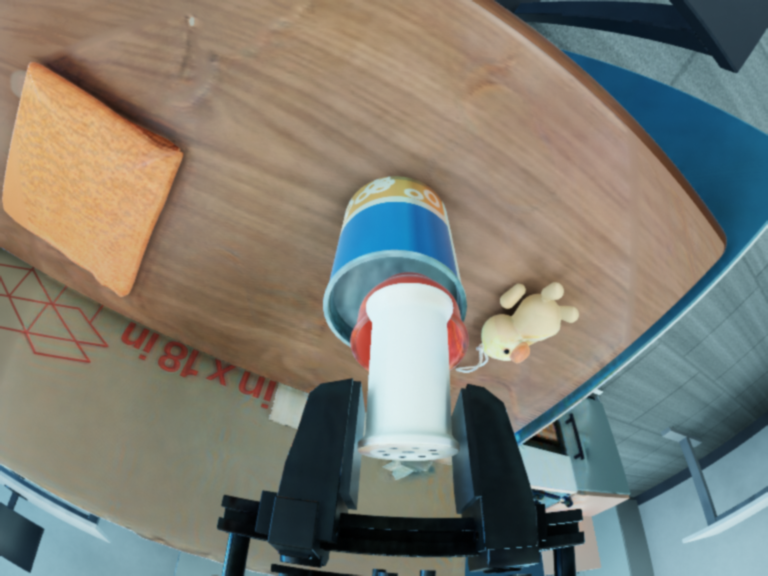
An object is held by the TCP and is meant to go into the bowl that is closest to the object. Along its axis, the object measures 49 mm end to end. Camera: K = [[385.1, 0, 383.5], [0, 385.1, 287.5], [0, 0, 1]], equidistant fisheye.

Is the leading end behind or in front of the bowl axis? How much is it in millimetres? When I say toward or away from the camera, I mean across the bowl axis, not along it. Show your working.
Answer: Leading end at [409, 307], bowl at [409, 347]
Gap along the axis ≈ 4.9 mm
Pushed straight in, it lands at [409, 297]
Its miss has a component of 49.9 px toward the viewer
Scale that way ≈ 1.9 px/mm
Offset = 49.9 / 1.9 = 26.3 mm
Answer: 26.3 mm in front

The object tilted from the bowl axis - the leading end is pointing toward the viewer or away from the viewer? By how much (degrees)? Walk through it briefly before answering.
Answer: If it were straight, the object would be seen about 43° from end-on
It's seen about 58° from end-on
Its back end leans 58 - 43 = 15° away from the viewer, so its leading end points toward the viewer
Answer: 15° toward

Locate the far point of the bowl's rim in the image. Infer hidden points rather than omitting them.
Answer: [410, 380]

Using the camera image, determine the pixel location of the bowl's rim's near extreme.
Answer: [408, 308]

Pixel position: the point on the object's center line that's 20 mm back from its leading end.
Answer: [409, 361]

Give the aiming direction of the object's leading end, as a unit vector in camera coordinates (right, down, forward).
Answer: [0.04, -0.82, 0.56]

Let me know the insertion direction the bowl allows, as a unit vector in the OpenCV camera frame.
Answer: [0.03, -0.64, 0.77]

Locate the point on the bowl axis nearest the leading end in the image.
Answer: [409, 357]

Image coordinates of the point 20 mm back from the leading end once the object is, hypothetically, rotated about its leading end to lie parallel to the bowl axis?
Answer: [410, 352]
